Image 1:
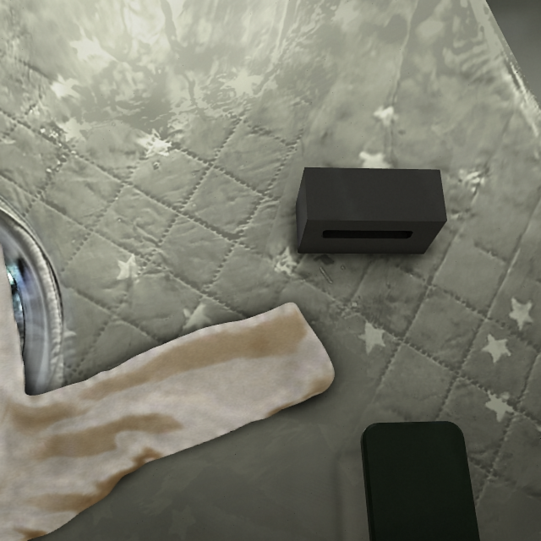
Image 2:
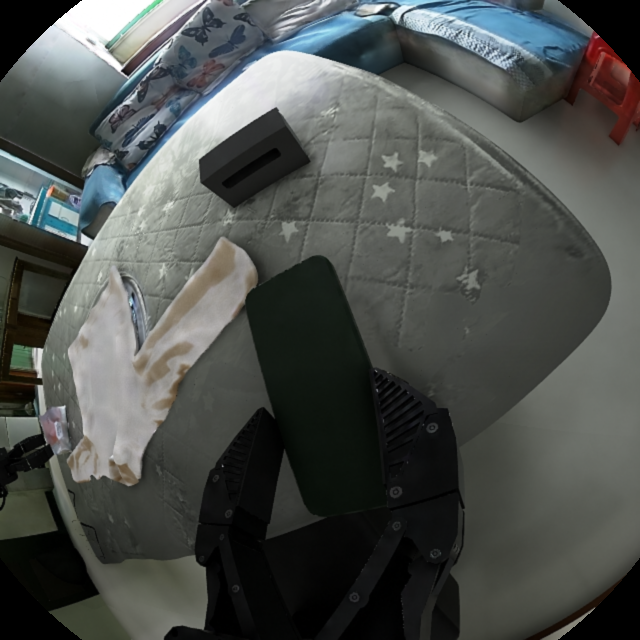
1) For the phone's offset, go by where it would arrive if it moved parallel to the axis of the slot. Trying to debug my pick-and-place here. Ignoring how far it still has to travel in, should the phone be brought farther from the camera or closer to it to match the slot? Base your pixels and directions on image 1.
Farther

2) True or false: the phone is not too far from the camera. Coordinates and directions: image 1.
True

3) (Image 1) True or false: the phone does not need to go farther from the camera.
False

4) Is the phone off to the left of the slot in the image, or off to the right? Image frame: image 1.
It's off to the right.
